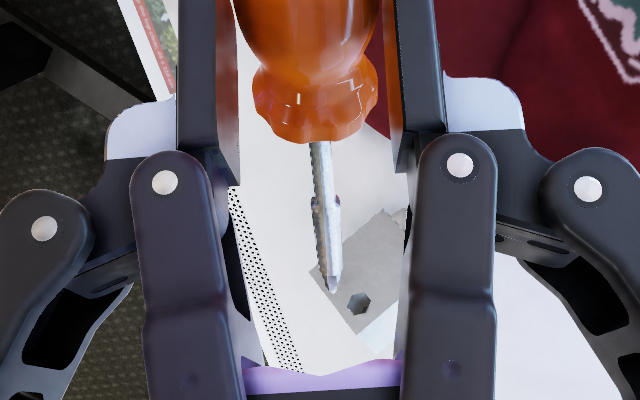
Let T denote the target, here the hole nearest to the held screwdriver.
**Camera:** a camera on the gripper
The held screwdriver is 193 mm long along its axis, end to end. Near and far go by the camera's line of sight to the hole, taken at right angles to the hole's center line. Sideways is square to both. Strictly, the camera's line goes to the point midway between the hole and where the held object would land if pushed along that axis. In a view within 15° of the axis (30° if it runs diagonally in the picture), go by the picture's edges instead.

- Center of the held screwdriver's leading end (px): (333, 292)
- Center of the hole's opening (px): (358, 303)
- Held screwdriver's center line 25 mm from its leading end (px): (330, 260)
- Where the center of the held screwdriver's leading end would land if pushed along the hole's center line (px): (349, 307)
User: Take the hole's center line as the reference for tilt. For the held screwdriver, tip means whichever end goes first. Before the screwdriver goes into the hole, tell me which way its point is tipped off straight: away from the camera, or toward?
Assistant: Away
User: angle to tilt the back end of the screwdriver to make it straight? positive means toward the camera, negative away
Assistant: -12°
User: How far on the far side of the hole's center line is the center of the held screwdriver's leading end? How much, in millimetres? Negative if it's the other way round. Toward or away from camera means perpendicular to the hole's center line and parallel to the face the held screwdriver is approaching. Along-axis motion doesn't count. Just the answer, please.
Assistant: 2
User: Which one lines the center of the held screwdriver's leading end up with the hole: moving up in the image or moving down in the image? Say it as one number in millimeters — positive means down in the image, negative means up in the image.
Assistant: -4
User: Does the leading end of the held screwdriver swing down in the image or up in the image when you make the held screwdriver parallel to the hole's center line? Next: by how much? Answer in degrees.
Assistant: 17° up
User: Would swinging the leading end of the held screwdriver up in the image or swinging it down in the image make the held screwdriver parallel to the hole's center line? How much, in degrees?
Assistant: 17° up
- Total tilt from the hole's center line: 20°
